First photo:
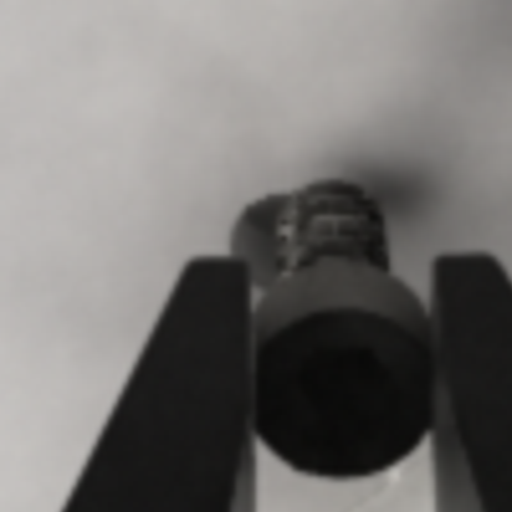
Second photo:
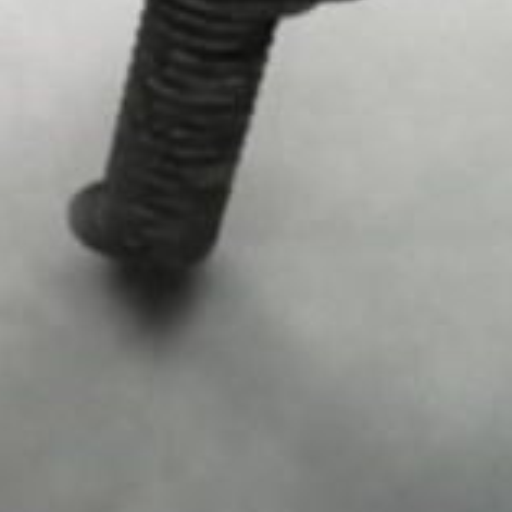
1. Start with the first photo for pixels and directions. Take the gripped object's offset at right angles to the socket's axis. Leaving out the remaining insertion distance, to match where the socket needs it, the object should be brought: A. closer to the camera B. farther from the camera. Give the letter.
B
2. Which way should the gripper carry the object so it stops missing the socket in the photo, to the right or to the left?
It should carry it to the left.
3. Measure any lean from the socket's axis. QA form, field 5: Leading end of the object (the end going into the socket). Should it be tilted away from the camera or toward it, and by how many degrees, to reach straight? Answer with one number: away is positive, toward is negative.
-6.6°
